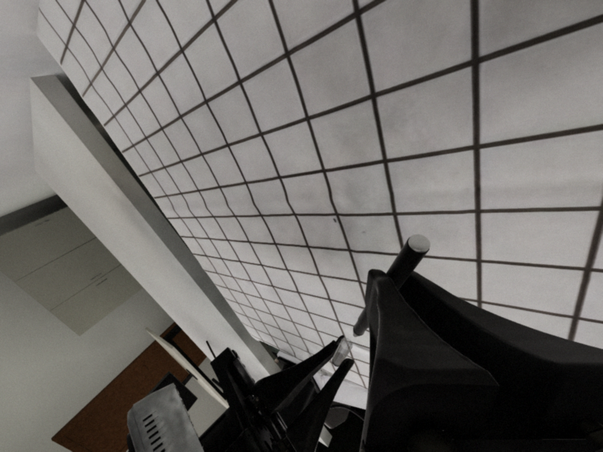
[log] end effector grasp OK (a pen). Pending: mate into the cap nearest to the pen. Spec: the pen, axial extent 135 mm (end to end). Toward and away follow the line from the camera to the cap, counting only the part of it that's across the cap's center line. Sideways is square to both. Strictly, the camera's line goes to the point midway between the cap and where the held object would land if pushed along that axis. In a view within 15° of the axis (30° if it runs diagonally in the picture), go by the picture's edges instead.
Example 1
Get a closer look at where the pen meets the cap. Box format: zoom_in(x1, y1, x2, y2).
zoom_in(290, 280, 390, 380)
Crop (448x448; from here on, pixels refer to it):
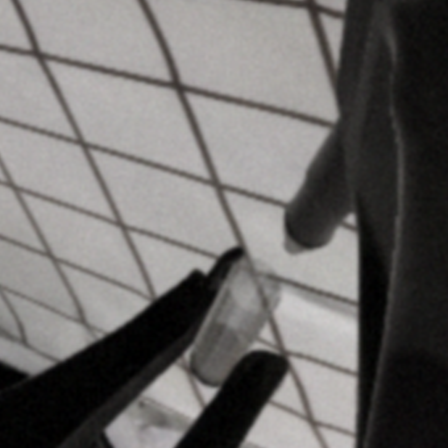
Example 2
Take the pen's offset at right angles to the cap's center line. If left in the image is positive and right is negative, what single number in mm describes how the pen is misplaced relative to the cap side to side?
-2 mm
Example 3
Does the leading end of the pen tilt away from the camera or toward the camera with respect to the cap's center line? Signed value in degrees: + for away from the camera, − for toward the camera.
9.2
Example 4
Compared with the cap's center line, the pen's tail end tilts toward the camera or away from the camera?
toward
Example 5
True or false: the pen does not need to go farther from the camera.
True
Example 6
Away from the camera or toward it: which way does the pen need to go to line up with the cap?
toward
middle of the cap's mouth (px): (254, 285)
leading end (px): (292, 245)
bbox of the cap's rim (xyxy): [229, 259, 279, 312]
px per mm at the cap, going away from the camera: 5.4
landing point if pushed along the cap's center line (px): (291, 248)
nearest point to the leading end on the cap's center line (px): (256, 282)
